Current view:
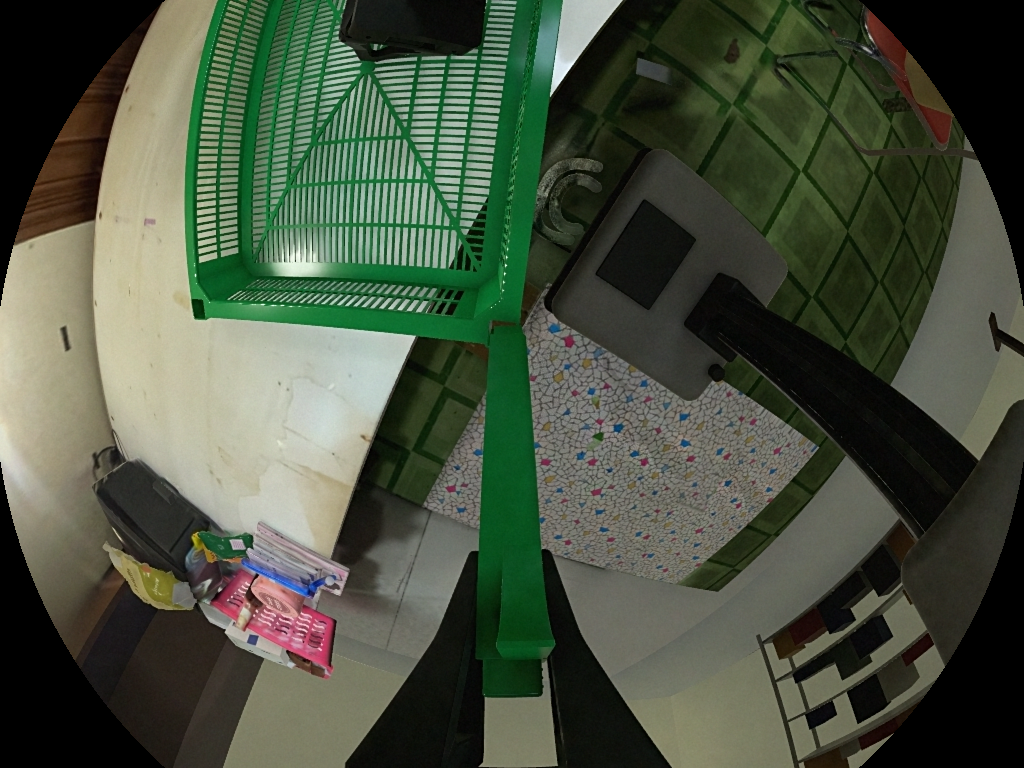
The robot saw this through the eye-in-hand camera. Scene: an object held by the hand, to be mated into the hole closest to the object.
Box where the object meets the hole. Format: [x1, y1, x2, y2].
[460, 300, 570, 410]
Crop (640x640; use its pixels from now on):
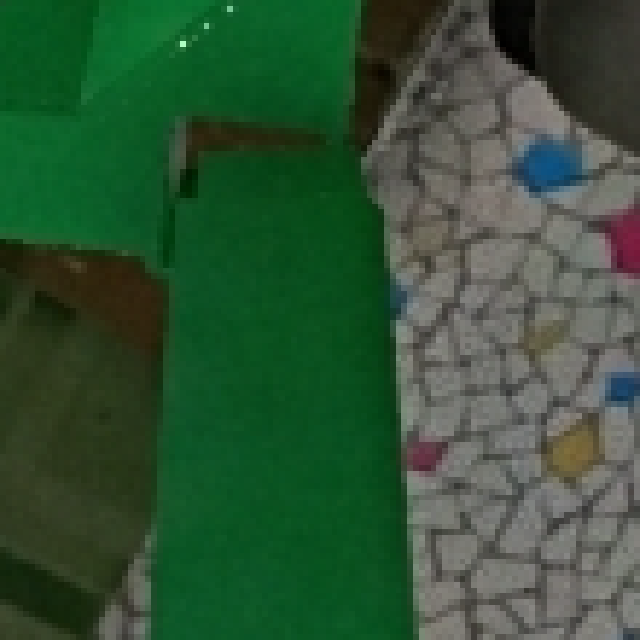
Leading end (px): [282, 215]
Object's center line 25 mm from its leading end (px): [284, 371]
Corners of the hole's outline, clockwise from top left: [172, 115], [336, 136], [315, 288], [156, 267]
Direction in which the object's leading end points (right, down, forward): [-0.01, -0.65, 0.76]
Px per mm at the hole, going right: 10.1
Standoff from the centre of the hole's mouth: 3.1 mm
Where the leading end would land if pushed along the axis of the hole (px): [284, 205]
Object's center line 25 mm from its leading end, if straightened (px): [267, 311]

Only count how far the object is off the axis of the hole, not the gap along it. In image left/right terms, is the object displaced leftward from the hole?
No

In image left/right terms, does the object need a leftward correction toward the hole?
Yes

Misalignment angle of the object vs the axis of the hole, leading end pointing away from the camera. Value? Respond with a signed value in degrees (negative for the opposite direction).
-13

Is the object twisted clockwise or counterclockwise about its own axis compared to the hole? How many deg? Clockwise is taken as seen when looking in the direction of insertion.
8° counterclockwise

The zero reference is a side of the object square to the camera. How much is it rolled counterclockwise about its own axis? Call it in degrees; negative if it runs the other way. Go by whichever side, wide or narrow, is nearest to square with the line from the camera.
1

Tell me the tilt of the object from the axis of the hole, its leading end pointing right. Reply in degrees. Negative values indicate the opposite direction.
-6

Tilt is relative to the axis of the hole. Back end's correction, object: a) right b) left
b
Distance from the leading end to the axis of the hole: 3.9 mm
